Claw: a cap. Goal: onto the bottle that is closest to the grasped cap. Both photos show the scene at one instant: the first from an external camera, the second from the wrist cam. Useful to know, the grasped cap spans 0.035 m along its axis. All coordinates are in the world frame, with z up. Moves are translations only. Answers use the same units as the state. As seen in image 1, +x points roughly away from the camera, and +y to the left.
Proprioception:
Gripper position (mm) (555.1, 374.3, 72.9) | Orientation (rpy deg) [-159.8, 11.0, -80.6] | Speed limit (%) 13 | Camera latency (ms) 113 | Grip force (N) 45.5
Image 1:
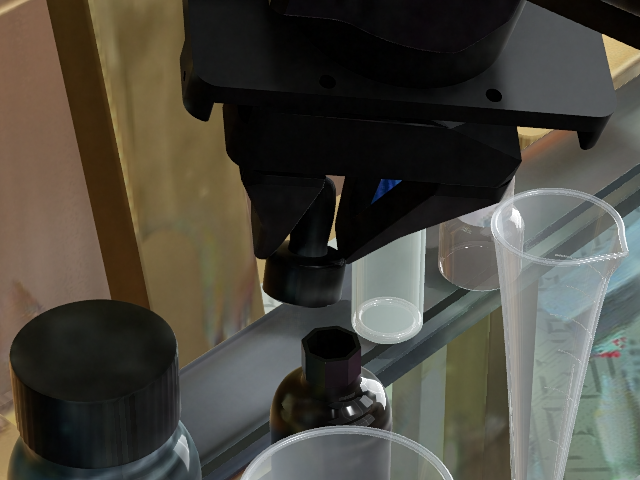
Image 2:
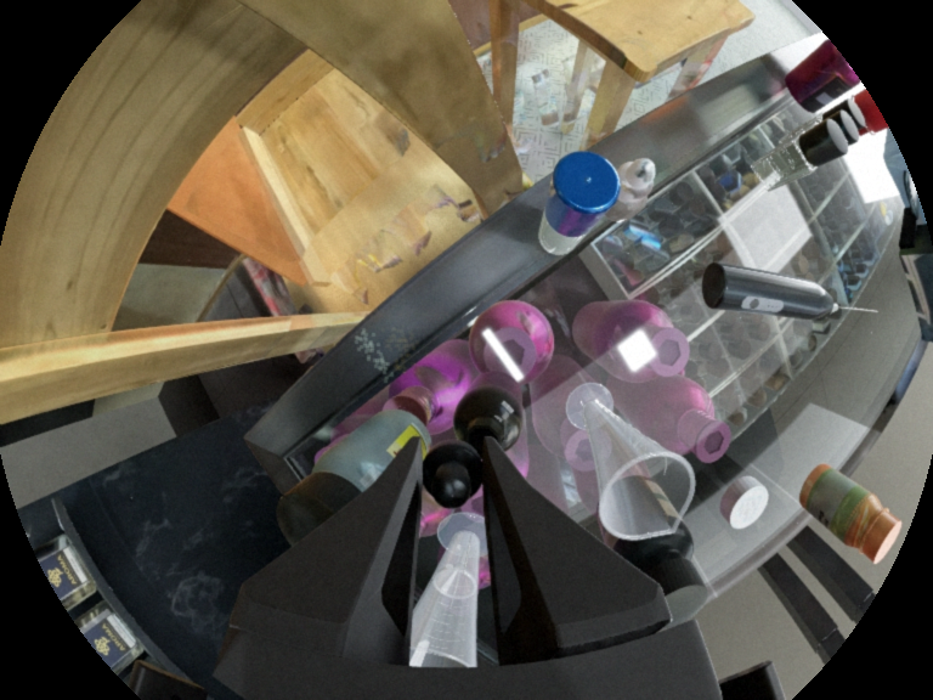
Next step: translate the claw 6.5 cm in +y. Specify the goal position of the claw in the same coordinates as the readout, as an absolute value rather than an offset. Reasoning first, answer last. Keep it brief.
Now at (555.1, 374.3, 72.9)
Move by (0.0, 65.0, 0.0)
x: 555.1 + 0.0 = 555.1
y: 374.3 + 65.0 = 439.3
z: 72.9 + 0.0 = 72.9
So: (555.1, 439.3, 72.9)
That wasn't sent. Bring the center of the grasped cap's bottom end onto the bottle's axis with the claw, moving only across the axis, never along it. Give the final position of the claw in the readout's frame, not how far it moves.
(558.7, 366.1, 72.9)
